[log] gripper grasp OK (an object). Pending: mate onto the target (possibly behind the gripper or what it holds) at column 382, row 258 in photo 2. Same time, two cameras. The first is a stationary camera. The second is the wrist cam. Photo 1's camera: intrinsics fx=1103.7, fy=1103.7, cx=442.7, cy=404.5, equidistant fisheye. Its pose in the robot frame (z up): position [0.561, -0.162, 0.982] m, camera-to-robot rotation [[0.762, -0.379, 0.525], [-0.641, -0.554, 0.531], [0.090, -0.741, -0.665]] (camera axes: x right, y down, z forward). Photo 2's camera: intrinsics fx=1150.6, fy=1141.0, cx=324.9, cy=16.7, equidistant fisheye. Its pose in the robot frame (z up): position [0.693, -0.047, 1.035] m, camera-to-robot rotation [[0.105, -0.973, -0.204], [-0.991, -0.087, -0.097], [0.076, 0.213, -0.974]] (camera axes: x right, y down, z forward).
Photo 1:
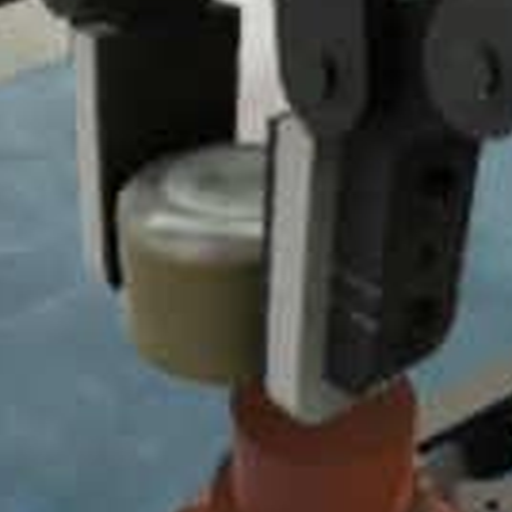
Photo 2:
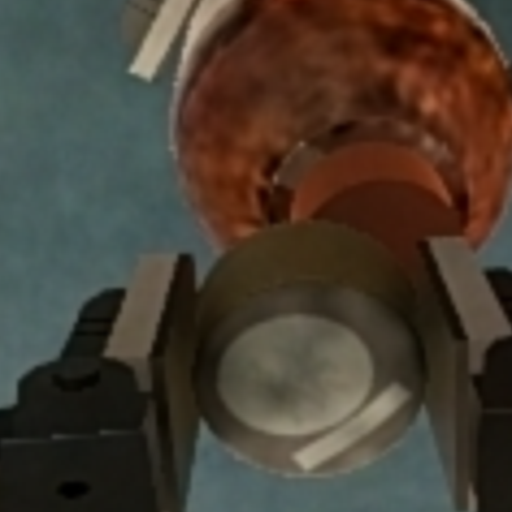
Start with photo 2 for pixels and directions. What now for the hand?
Shift the object 0.0122 m right and 0.0022 m toward the camera. Then slide it straight on.
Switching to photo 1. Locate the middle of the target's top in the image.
[323, 400]
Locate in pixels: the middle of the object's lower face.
[240, 311]
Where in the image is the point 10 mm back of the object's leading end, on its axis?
[237, 247]
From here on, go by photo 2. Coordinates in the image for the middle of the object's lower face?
[306, 321]
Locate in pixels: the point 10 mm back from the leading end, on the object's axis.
[309, 356]
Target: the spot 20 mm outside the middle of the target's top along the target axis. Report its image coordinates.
[401, 321]
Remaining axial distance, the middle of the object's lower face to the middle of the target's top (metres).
0.0102 m
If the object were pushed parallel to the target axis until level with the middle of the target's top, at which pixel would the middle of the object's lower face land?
[302, 289]
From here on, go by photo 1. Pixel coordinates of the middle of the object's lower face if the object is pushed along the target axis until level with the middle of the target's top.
[242, 371]
